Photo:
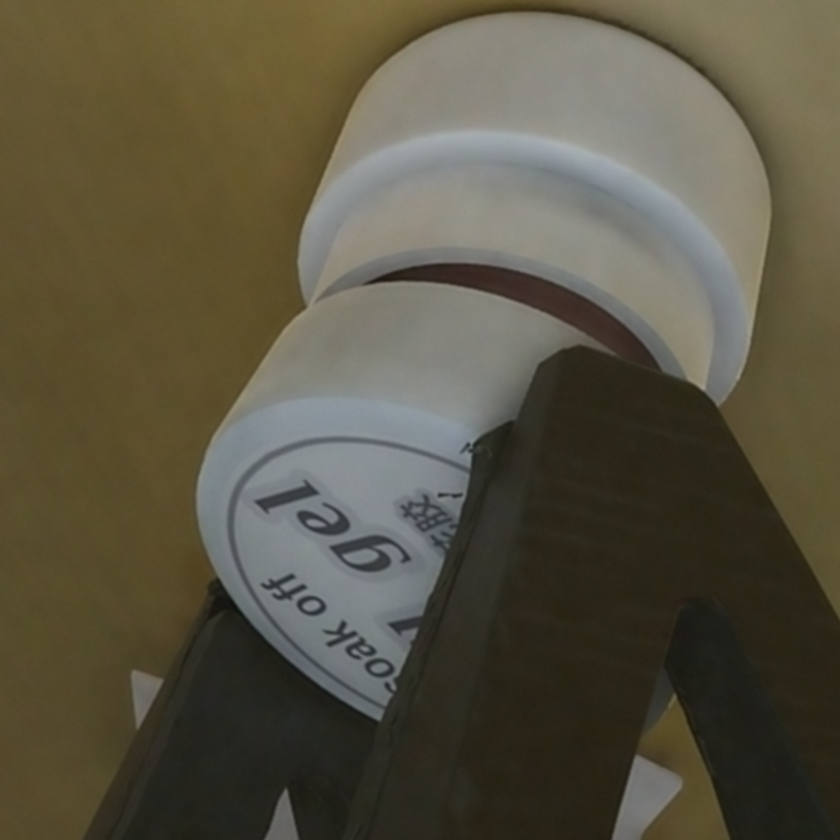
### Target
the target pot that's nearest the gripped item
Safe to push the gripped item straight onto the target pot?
Not yet. Tilt the gripped item's tail end 9° right, pivoting on its leading end. Shift the gripped item 1.2 mm left and 2.2 mm away from the camera. Then slide it straight on.
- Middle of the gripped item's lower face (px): [489, 472]
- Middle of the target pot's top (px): [492, 398]
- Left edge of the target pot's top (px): [295, 340]
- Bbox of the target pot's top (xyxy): [296, 249, 695, 533]
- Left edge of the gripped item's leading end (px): [264, 374]
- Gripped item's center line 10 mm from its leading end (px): [432, 582]
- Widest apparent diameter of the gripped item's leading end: 504 px
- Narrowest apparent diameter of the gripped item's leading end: 314 px
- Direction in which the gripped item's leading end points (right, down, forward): [0.40, -0.60, 0.69]
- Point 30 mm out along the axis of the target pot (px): [388, 758]
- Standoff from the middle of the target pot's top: 8.3 mm
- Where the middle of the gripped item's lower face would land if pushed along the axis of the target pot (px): [514, 383]
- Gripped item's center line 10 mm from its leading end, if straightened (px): [456, 590]
